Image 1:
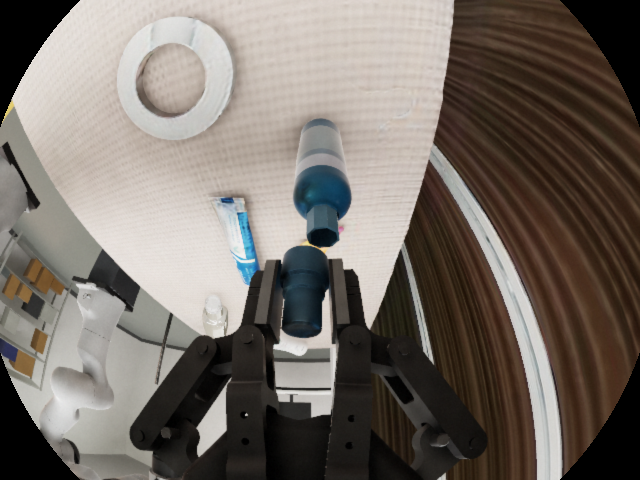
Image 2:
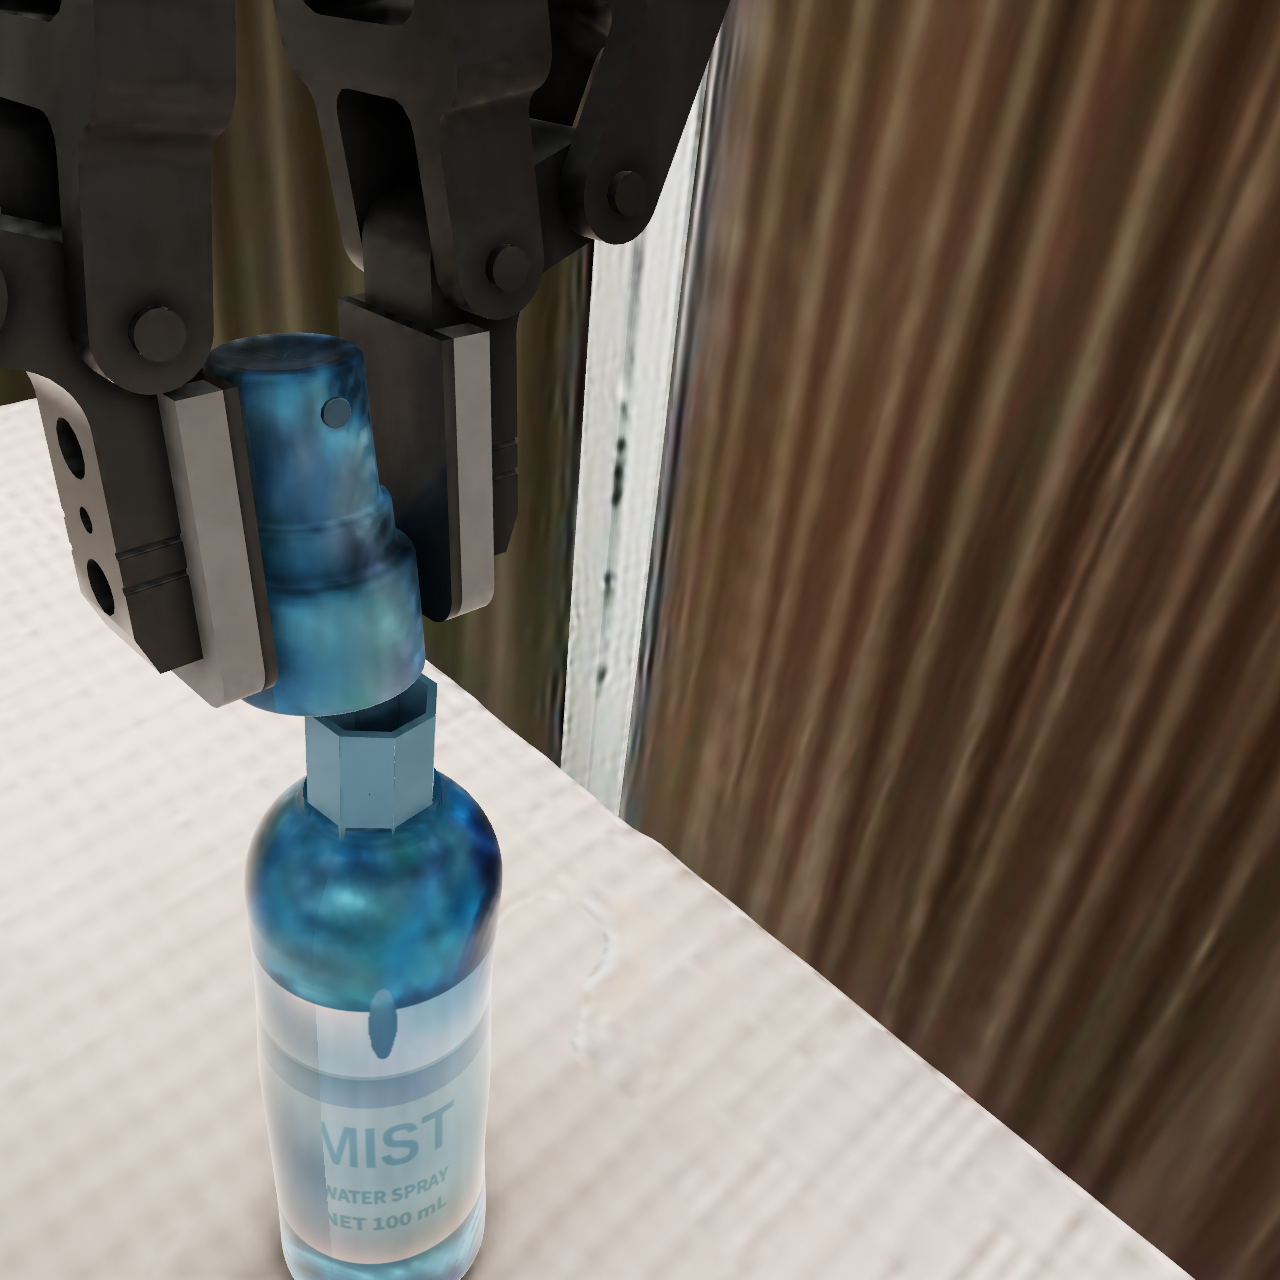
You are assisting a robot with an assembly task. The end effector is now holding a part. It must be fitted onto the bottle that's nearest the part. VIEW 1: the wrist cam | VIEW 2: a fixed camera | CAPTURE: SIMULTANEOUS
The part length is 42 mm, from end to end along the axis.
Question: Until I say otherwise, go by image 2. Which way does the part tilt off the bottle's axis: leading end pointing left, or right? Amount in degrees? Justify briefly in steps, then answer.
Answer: Leading end at [327, 670]
30 mm back along its center line: [303, 448]
If it were straight, that would be at [319, 460]
The difference has a component of 15.7 px left
At about 8.92 px/mm, that's 15.7 / 8.92 = 1.8 mm
Its rear end leans asin(1.8 / 30) = 3° that way, so its leading end points right
=> 3 degrees right
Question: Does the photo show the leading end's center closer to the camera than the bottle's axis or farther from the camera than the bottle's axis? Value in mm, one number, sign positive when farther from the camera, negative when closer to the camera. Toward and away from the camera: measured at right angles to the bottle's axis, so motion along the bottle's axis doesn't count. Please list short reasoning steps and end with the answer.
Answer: Image 2: leading end at [327, 670], bottle at [371, 695]
Image 1: leading end at [305, 260], bottle at [323, 237]
Let g be the gap along the axis, d the offset away from image 2's camera, and s the offset to the right in image 2
s ≈ -5.7 mm
In image 2 it looks 3.4 mm out along the axis: 0.79 g + 0.62 d + 0.01 s = 3.4
In image 1 it looks 12.0 mm out along the axis: 0.76 g - 0.55 d + 0.35 s = 12.0
Solving: g = 11.7 mm, d = -9.3 mm
=> -9.3
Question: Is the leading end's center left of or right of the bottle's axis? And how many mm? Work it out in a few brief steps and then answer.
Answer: Leading end at [327, 670], bottle at [371, 695]
Gap along the axis ≈ 11.7 mm
Pushed straight on, it lands at [330, 740]
Its miss has a component of 42.7 px left
Scale that way ≈ 7.51 px/mm
Offset = 42.7 / 7.51 = 5.7 mm
=> 5.7 mm left
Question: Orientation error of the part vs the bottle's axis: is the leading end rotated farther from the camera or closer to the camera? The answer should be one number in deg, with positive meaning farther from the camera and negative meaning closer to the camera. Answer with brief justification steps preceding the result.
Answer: If it were straight, the part would be seen about 53° from end-on
It's seen about 60° from end-on
Its rear end leans 60 - 53 = 7° farther from the camera, so its leading end points closer to the camera
=> -7
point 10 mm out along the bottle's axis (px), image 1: [323, 252]
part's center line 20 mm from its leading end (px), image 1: [305, 290]
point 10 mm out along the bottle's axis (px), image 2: [371, 637]
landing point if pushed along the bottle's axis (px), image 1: [306, 243]
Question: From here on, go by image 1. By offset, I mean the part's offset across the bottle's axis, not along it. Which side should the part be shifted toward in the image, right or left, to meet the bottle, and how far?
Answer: Right, 9.5 mm
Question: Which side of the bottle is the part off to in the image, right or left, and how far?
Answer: Left, 9.5 mm
